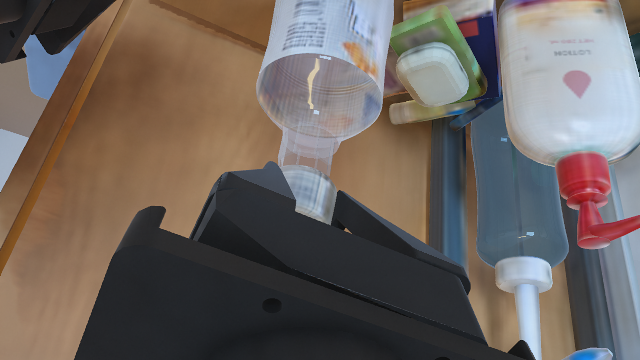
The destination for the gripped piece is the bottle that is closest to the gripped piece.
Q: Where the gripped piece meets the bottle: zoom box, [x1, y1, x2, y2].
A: [240, 130, 340, 230]
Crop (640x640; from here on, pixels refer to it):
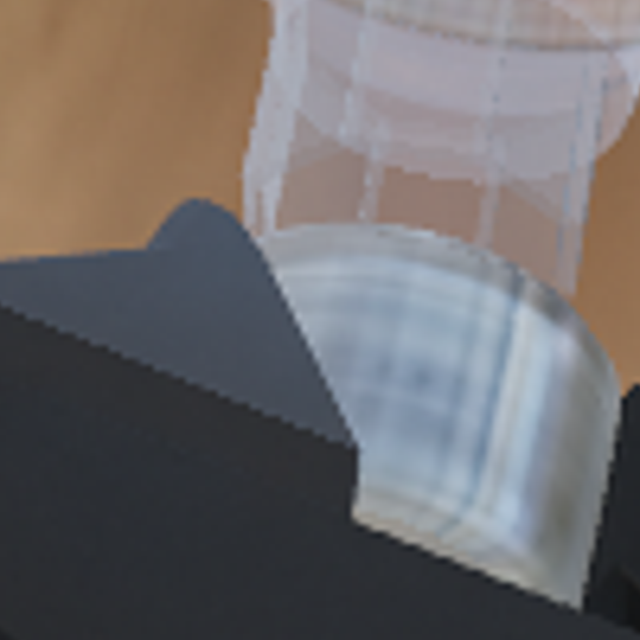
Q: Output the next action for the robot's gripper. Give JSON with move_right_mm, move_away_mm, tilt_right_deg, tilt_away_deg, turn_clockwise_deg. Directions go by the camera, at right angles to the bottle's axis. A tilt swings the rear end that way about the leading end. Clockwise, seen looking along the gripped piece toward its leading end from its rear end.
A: {"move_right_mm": -0.7, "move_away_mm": 0.8, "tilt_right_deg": 2, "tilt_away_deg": 5, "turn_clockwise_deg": 0}
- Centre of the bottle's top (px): (410, 236)
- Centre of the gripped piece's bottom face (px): (401, 345)
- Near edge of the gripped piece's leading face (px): (425, 222)
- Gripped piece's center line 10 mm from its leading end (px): (372, 473)
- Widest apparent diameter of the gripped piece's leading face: 418 px
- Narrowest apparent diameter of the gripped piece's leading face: 236 px
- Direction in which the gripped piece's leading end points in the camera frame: [0.16, -0.80, 0.58]
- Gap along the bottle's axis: 8.7 mm
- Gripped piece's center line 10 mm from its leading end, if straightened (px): (376, 481)
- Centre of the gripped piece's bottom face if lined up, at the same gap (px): (389, 349)
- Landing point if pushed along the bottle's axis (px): (422, 232)
